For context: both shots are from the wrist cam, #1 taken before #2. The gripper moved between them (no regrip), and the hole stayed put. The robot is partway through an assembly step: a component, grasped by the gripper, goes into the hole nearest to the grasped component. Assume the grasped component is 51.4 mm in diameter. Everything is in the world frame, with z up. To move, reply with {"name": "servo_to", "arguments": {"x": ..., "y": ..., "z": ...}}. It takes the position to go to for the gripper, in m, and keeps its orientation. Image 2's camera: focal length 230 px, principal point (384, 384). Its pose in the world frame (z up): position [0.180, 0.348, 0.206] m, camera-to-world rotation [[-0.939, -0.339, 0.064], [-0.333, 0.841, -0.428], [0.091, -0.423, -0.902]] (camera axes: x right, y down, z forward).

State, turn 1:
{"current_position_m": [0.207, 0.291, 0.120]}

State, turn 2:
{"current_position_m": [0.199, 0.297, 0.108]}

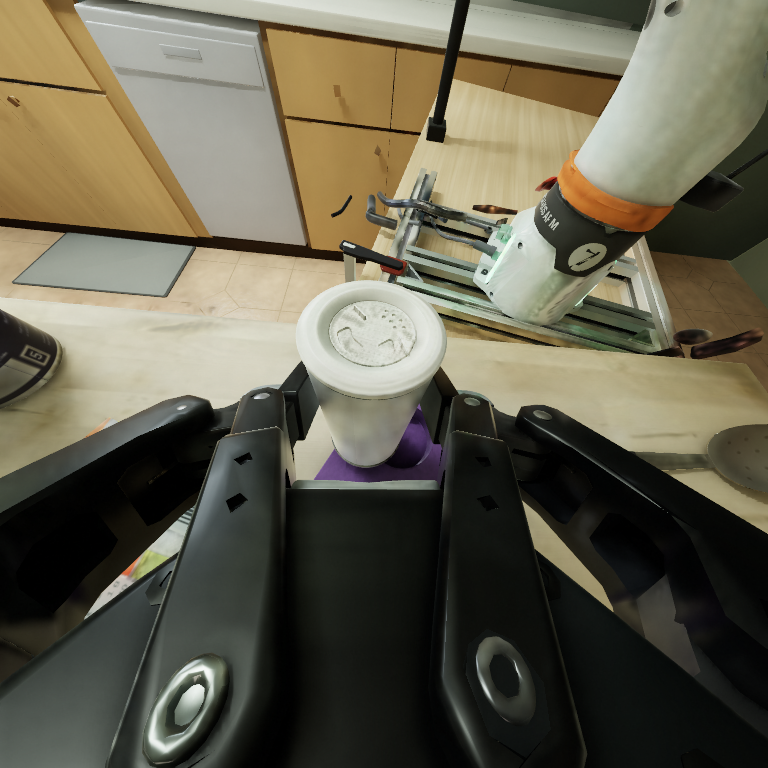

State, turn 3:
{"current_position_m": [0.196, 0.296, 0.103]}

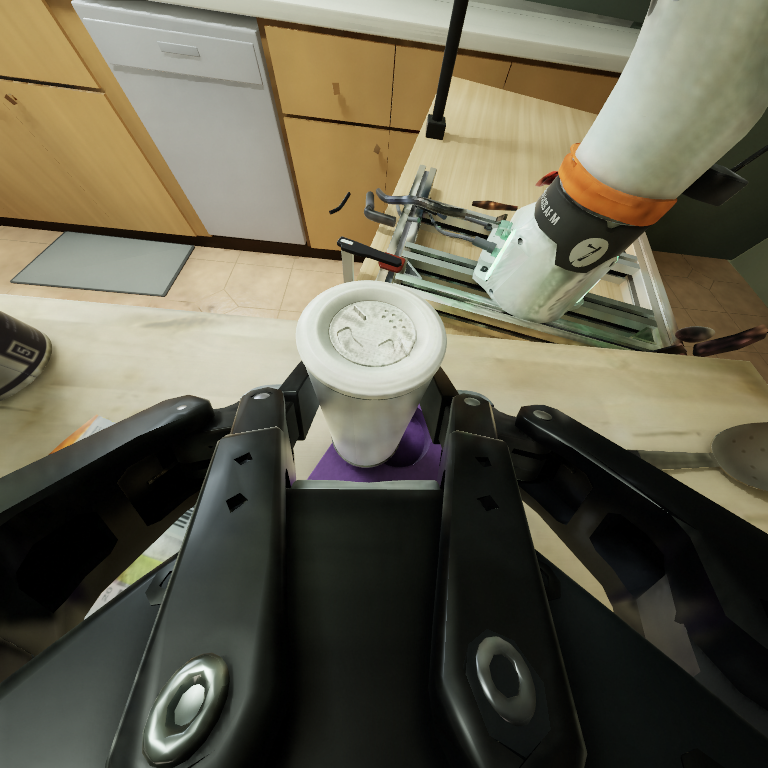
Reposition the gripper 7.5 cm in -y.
{"name": "servo_to", "arguments": {"x": 0.196, "y": 0.221, "z": 0.103}}
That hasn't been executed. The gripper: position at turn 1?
[0.207, 0.291, 0.120]
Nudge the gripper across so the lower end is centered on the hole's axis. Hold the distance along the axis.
{"name": "servo_to", "arguments": {"x": 0.174, "y": 0.286, "z": 0.103}}
